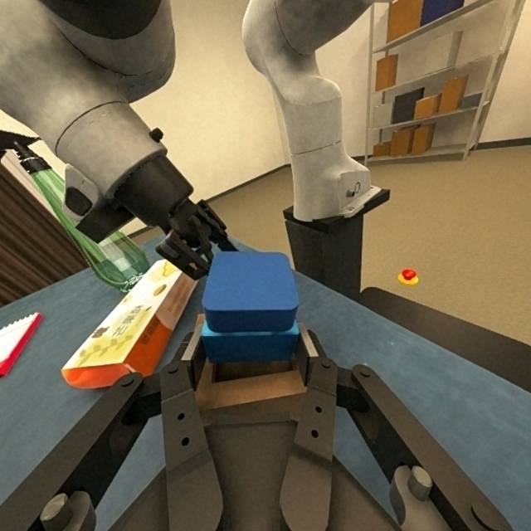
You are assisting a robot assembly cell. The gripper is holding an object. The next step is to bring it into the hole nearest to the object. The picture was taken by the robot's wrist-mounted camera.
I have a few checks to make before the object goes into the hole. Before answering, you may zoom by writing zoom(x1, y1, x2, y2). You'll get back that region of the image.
zoom(170, 200, 380, 410)
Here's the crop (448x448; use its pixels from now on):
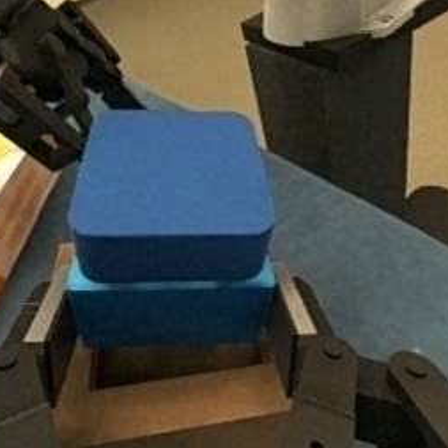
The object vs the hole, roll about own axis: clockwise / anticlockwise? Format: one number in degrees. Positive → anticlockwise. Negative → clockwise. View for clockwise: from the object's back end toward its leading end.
-6
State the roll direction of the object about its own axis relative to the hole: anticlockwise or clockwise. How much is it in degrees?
6 deg clockwise
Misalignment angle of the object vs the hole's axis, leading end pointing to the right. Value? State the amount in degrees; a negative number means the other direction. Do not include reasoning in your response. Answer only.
-1
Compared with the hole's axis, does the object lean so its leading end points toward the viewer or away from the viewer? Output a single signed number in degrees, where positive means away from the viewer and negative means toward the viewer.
17
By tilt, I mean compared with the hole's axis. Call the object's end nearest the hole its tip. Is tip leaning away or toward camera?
away
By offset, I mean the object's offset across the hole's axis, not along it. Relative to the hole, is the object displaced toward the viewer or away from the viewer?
Away from the viewer
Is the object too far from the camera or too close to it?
Too far from the camera, by 6.7 mm.
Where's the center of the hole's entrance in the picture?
[176, 304]
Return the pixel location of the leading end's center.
[173, 267]
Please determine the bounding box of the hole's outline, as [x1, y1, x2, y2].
[87, 248, 280, 391]
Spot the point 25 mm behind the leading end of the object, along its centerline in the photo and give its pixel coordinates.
[173, 229]
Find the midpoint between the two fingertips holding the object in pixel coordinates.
[174, 287]
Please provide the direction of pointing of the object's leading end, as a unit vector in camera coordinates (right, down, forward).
[-0.05, 0.78, 0.62]
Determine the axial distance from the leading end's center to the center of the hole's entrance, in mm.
13.5
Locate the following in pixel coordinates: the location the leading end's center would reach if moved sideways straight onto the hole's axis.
[176, 278]
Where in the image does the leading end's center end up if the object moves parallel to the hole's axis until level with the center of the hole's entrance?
[173, 293]
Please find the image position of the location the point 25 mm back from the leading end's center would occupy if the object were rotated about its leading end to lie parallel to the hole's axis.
[172, 216]
